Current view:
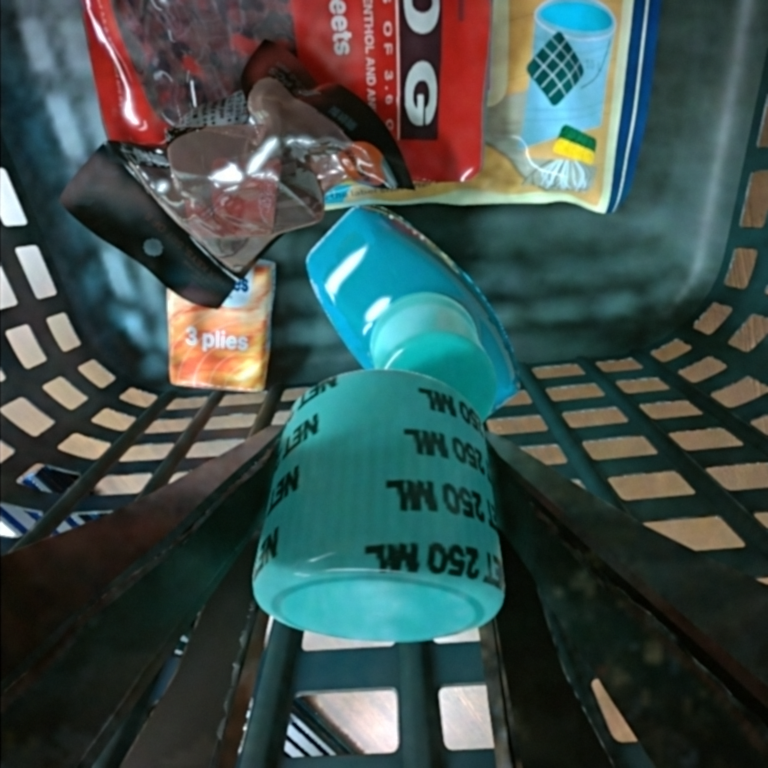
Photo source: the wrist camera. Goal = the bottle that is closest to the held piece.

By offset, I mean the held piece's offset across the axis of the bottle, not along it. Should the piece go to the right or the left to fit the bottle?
It should go to the right.
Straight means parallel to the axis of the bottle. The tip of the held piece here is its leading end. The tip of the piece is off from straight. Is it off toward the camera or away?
toward
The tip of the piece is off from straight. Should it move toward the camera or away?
away
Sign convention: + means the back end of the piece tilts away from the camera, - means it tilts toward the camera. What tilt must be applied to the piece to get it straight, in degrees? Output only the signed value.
-21
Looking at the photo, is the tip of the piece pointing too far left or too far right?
It's pointing too far right.
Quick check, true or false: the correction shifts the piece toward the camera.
True
